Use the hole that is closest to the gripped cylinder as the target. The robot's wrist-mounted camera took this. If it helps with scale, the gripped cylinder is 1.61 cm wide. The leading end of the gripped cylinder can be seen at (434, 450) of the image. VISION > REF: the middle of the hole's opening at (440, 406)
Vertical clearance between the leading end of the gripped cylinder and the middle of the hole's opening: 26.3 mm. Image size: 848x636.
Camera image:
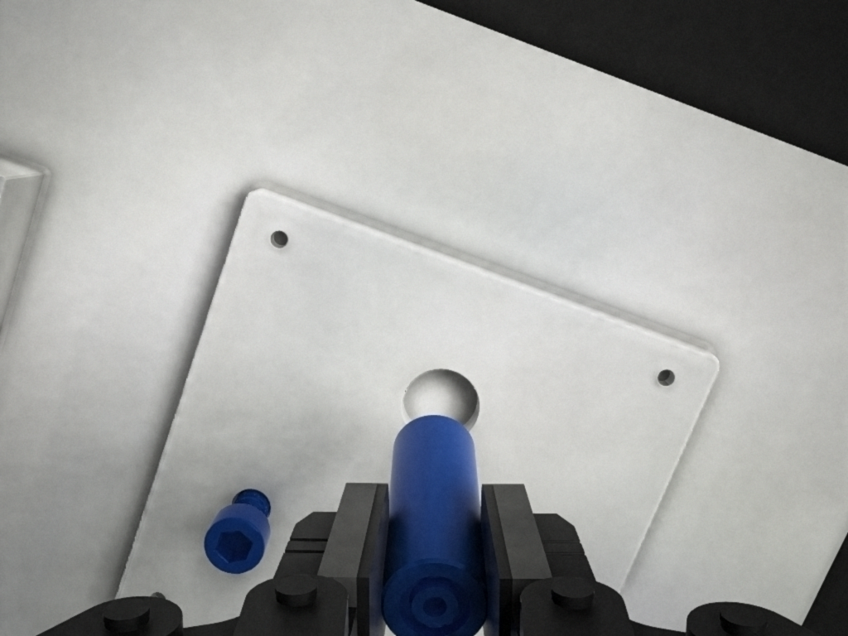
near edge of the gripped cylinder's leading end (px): (432, 413)
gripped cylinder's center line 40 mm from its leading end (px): (434, 570)
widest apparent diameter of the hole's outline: 77 px
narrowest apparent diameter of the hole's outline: 73 px
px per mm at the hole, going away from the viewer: 4.3
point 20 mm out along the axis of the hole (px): (441, 436)
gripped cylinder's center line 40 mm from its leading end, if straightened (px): (435, 539)
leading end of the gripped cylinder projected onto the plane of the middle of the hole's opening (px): (433, 410)
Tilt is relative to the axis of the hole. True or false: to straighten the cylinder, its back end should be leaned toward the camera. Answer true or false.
true
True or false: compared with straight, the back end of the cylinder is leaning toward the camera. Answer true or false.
false
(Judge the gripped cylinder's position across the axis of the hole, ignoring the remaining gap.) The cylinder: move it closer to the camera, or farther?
Closer
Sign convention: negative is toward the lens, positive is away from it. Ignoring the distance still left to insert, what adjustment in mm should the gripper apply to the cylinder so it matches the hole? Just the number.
-1
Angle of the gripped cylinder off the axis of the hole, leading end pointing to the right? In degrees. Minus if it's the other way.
0
